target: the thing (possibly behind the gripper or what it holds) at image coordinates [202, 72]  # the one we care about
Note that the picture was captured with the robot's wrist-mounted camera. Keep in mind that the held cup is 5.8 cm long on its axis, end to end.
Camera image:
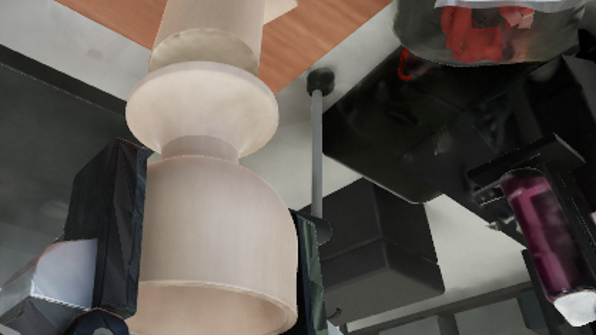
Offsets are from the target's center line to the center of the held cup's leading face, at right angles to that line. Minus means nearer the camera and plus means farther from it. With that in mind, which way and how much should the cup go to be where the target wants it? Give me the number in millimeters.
-2.2 mm
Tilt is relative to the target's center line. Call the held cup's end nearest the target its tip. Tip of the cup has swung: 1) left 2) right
2
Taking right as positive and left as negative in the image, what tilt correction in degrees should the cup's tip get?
-2°
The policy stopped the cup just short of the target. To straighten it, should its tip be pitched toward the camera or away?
Its tip should be pitched away from the camera.
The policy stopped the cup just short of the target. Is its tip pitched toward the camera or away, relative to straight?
Its tip is pitched toward the camera.
